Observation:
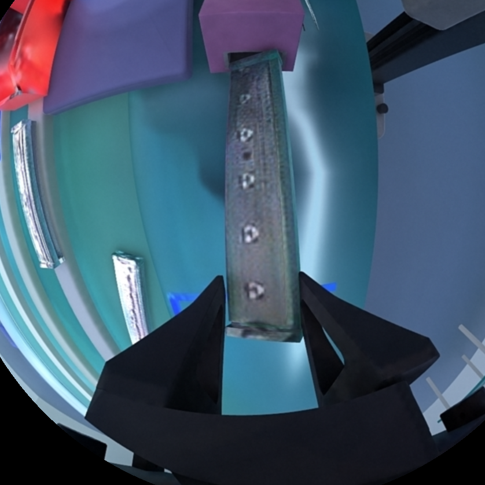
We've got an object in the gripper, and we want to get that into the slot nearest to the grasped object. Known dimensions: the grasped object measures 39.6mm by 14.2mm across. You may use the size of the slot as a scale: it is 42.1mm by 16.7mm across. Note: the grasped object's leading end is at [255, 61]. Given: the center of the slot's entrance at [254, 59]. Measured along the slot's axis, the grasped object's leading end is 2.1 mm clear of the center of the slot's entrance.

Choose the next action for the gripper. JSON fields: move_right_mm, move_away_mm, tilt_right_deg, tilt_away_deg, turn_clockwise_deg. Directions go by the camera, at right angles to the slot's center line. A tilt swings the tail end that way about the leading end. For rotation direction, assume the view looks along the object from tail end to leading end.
{"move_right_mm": -0.1, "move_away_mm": 0.2, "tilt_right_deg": 0, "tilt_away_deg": 2, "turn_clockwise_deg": 22}
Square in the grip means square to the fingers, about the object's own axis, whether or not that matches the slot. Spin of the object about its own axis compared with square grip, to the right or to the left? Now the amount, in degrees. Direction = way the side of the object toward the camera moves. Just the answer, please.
Left, 23 deg
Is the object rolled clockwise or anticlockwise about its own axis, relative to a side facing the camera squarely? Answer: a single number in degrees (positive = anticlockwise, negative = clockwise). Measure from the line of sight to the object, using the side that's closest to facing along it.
21
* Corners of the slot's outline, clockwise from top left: [227, 52], [282, 52], [280, 67], [229, 67]
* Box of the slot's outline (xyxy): [227, 52, 282, 67]
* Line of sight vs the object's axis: 39 deg
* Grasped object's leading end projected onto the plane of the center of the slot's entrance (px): [255, 59]
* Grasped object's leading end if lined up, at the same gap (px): [254, 61]
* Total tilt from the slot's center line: 2 deg
